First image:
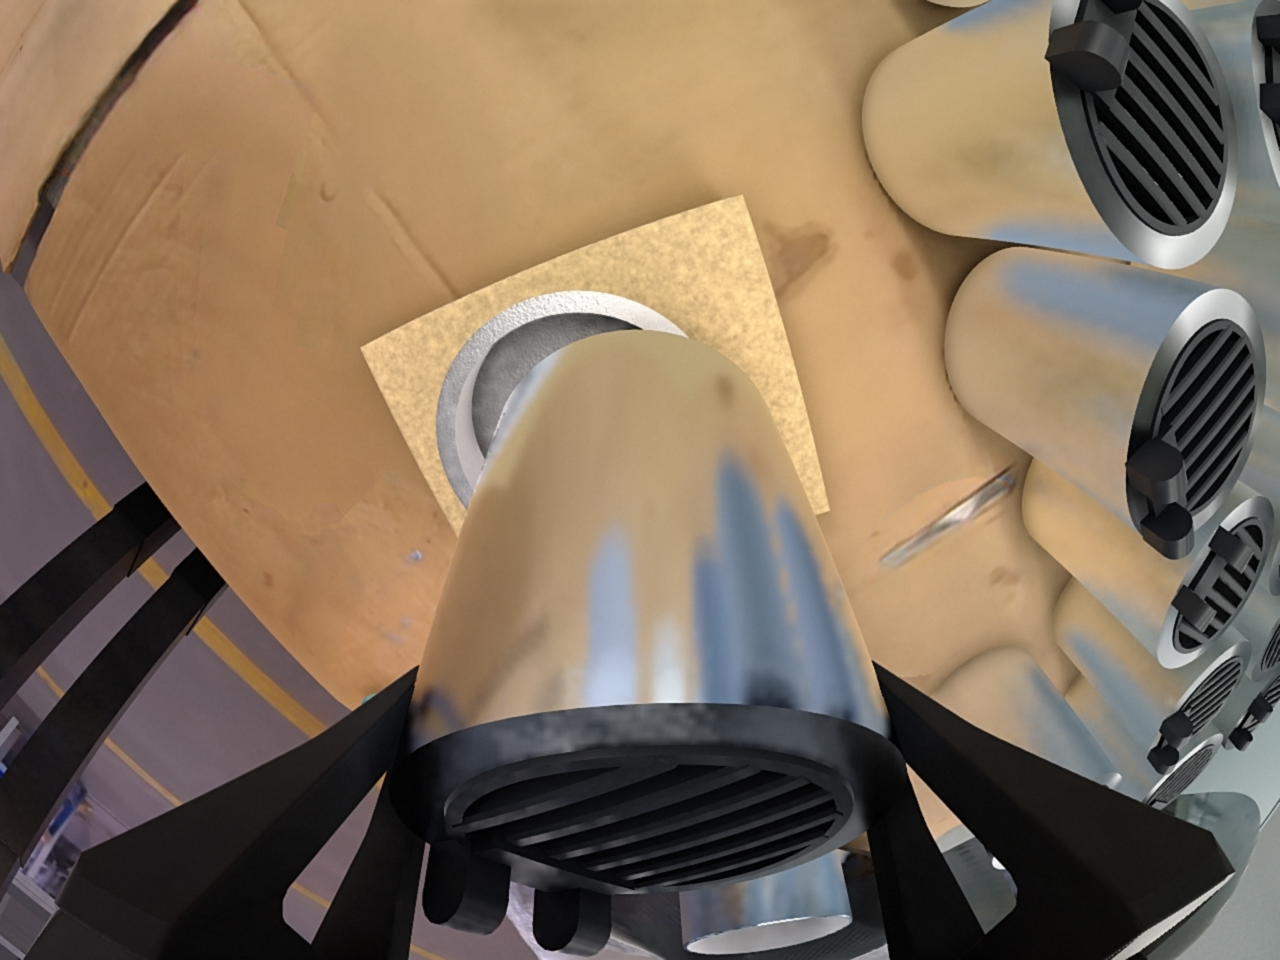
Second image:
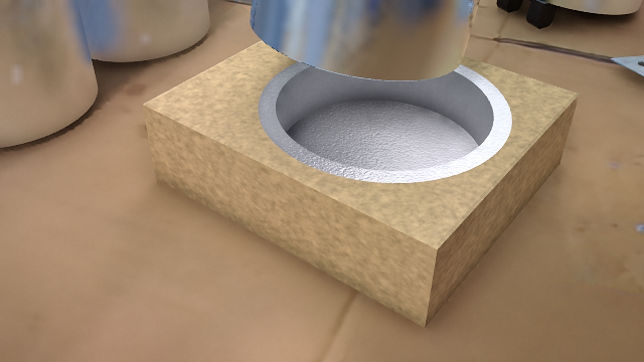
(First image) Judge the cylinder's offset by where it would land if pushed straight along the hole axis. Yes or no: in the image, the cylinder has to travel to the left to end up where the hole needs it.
Yes
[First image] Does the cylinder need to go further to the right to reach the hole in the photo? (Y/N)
N
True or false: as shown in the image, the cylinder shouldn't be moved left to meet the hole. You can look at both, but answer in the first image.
False
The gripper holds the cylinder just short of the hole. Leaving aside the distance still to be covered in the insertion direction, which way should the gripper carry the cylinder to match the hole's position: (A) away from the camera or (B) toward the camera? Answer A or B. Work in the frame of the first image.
A
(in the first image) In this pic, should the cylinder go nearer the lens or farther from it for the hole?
Farther
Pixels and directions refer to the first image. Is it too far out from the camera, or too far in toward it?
Too far in toward the camera, 3 mm.
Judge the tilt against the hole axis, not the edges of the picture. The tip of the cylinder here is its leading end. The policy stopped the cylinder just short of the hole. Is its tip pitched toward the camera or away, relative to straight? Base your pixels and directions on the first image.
Its tip is pitched toward the camera.
